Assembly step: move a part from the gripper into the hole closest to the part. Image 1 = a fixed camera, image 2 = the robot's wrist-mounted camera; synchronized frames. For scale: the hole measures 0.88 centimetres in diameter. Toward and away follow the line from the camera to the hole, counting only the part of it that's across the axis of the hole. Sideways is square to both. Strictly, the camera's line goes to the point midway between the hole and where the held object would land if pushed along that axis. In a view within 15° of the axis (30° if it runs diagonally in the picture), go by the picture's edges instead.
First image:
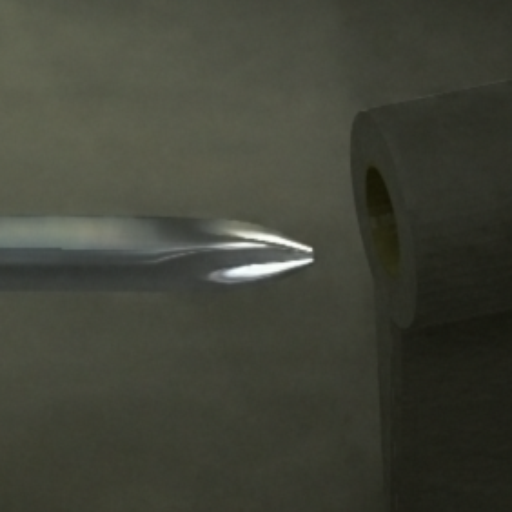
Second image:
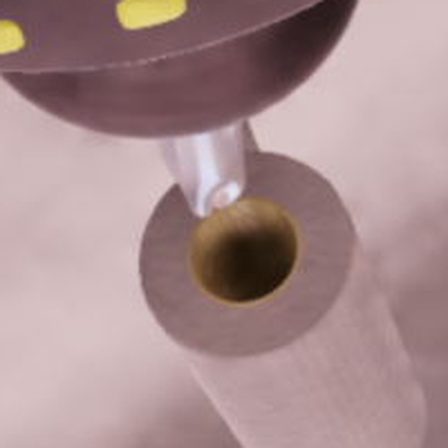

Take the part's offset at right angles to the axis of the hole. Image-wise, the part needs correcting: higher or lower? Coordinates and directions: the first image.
Higher

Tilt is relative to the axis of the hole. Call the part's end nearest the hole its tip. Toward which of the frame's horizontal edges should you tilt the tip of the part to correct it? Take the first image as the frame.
Toward the top edge

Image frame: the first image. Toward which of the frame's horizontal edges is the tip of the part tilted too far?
Toward the bottom edge

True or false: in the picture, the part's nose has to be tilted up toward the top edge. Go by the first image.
True
